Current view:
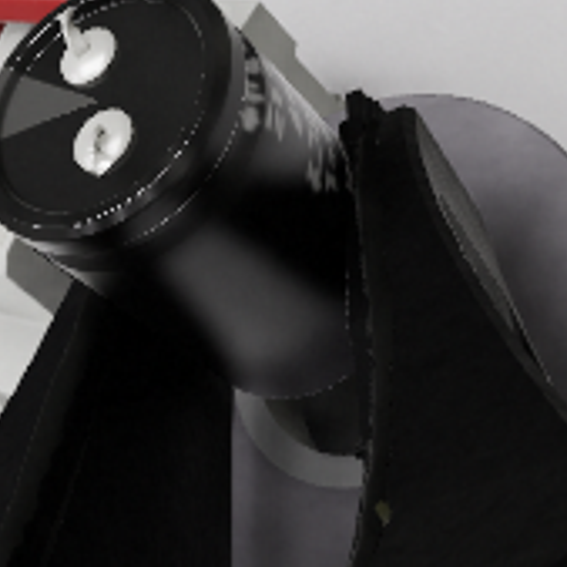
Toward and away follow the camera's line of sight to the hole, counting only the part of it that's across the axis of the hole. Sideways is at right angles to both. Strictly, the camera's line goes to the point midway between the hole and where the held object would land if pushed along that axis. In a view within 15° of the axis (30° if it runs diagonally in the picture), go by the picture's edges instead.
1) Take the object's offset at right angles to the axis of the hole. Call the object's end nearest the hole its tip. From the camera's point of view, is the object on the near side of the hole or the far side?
The near side.
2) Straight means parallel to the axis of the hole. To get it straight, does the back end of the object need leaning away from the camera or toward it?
Away from the camera
